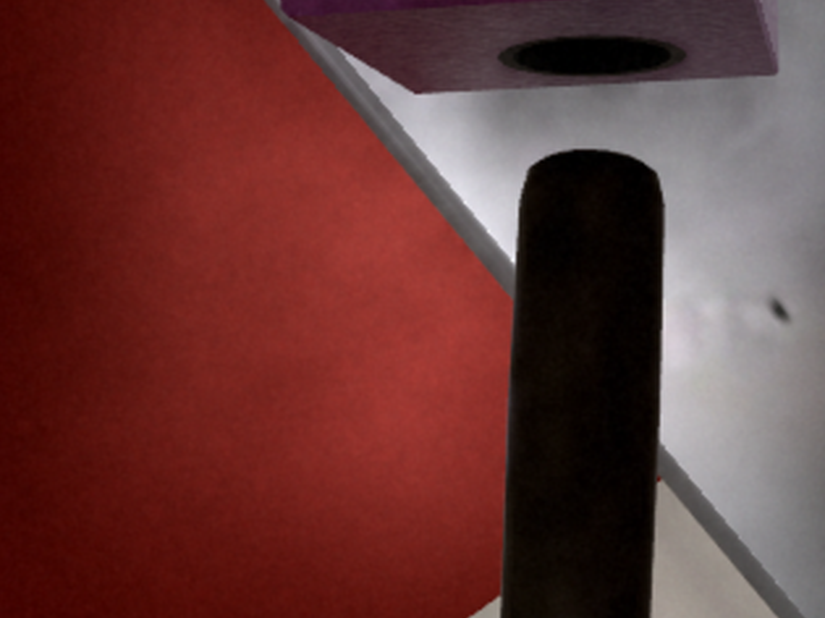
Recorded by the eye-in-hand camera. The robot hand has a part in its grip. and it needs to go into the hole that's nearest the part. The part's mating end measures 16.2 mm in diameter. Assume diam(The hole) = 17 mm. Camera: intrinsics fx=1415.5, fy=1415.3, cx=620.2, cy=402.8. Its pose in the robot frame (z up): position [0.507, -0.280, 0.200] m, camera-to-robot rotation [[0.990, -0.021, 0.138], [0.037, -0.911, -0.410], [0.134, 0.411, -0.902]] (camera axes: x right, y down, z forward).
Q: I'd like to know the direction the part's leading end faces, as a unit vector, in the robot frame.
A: [0.08, 0.83, -0.55]
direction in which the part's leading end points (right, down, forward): [0.03, -0.98, 0.17]
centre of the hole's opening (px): [592, 57]
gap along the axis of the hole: 11.4 mm
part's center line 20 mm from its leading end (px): [586, 345]
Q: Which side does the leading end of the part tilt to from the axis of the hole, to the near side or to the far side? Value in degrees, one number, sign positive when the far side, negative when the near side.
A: +11
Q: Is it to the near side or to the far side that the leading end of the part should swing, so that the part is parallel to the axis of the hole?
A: near side
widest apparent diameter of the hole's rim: 160 px
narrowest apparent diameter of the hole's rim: 35 px
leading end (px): [593, 167]
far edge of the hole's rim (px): [592, 74]
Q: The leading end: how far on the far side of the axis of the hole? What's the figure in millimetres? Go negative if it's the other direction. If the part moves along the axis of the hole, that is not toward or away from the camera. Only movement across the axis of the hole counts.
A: +3.3
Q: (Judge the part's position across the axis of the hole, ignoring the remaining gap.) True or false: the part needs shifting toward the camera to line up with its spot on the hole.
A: True
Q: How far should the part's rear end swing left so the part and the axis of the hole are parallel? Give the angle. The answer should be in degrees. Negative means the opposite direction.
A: -3
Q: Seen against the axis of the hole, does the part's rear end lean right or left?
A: left
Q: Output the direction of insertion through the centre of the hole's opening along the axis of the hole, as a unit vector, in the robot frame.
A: [0.00, 0.92, -0.39]
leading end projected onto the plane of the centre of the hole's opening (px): [591, 64]
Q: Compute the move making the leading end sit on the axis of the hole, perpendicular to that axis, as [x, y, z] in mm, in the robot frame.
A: [-0.3, 1.3, 3.0]
